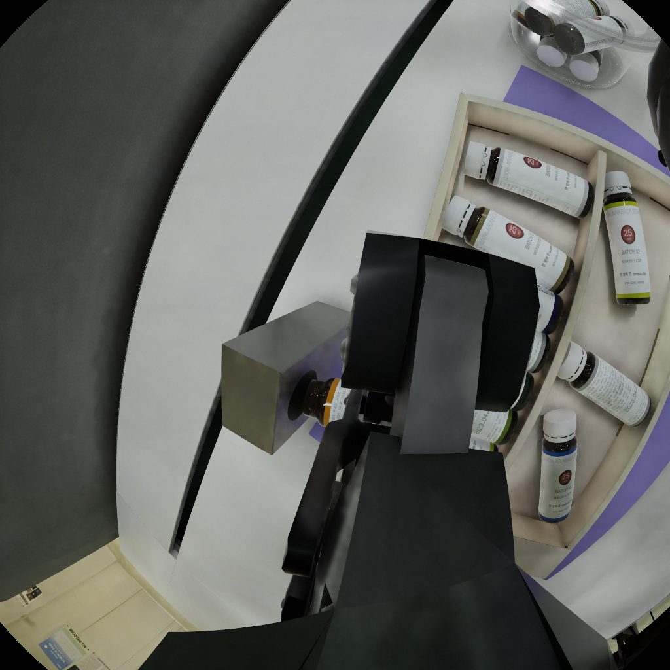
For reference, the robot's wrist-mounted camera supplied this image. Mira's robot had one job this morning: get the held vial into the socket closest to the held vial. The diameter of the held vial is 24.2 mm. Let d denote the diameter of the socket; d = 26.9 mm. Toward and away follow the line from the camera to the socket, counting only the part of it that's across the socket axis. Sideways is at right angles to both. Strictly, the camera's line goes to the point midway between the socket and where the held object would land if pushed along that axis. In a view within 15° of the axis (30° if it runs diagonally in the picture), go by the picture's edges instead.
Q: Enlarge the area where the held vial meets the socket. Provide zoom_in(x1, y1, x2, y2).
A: zoom_in(250, 340, 350, 440)
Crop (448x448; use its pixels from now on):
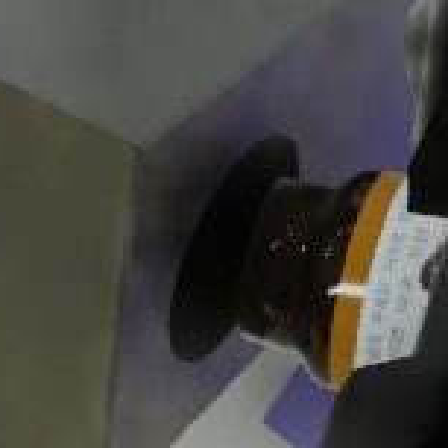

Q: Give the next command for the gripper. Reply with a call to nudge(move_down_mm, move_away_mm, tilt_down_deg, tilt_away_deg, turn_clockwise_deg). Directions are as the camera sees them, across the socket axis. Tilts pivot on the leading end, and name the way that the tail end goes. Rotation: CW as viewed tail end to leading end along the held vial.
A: nudge(0.5, -2.5, 11, -3, 0)

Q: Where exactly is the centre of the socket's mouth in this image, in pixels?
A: (236, 249)

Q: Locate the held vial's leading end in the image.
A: (267, 258)

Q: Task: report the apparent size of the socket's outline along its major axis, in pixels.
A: 249 px

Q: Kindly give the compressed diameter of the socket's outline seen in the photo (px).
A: 85 px

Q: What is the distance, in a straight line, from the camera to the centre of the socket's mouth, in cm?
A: 14.8 cm

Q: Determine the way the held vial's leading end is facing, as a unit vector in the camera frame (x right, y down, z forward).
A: [-0.96, -0.17, 0.22]

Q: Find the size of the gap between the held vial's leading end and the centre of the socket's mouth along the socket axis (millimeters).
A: 2.8 mm

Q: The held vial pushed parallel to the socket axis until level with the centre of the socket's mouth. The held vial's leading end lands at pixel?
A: (245, 248)

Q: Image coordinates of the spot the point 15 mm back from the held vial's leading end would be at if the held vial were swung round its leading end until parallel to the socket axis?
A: (390, 315)

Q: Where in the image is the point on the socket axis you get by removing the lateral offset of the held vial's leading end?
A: (259, 259)
